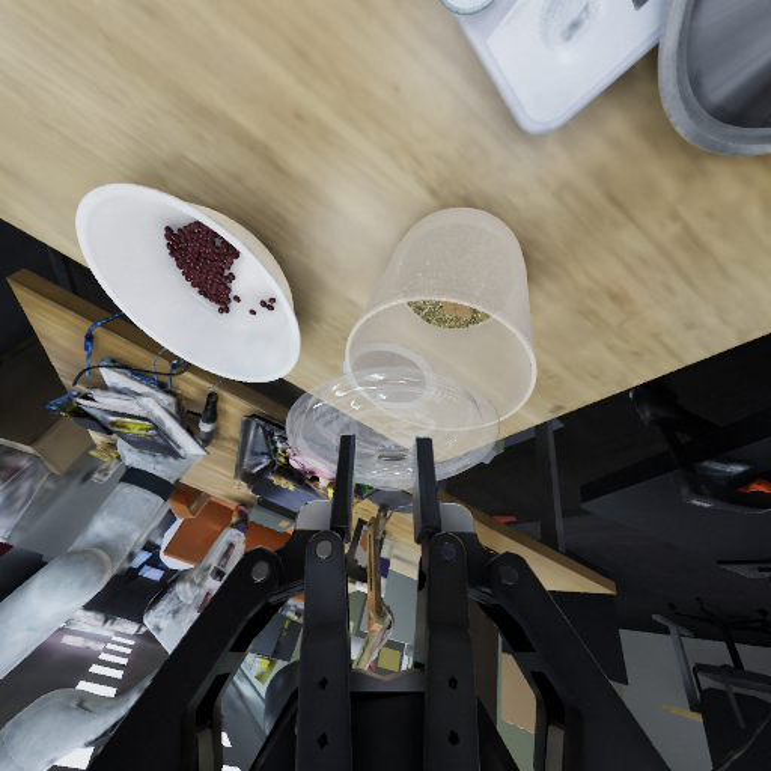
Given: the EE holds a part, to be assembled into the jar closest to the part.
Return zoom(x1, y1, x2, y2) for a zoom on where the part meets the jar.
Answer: zoom(290, 250, 650, 610)
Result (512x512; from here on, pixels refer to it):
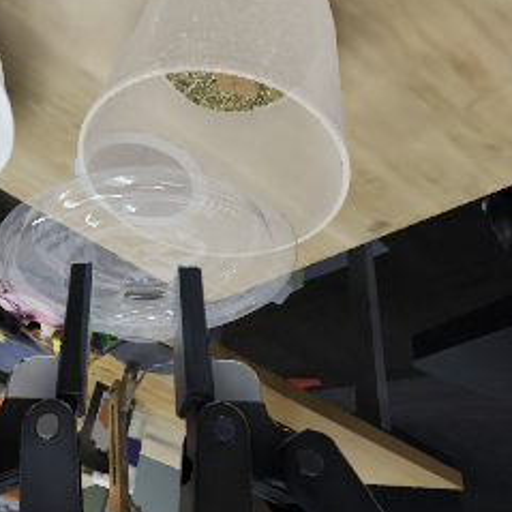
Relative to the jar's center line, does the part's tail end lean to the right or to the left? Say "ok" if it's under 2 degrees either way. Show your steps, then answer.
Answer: Leading end at (144, 240)
30 mm back along its center line: (145, 329)
If it were straight, that would be at (119, 325)
The difference has a component of 25.7 px to the right
At about 3.5 px/mm, that's 25.7 / 3.5 = 7.3 mm
Its tail end leans asin(7.3 / 30) = 14° that way, so its leading end points to the left
Final answer: Right
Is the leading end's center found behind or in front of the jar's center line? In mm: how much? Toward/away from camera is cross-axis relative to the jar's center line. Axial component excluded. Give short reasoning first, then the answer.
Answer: Leading end at (144, 240), jar at (203, 181)
Gap along the axis ≈ 20.9 mm
Pushed straight in, it lands at (158, 193)
Its miss has a component of 22.9 px away from the viewer
Scale that way ≈ 1.88 px/mm
Offset = 22.9 / 1.88 = 12.2 mm
Final answer: Behind, 12.2 mm
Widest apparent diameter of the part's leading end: 237 px
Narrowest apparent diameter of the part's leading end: 134 px
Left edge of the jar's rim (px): (82, 151)
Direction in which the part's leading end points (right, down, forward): [0.00, -0.77, 0.64]
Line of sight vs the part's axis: 57 degrees
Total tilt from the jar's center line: 14 degrees
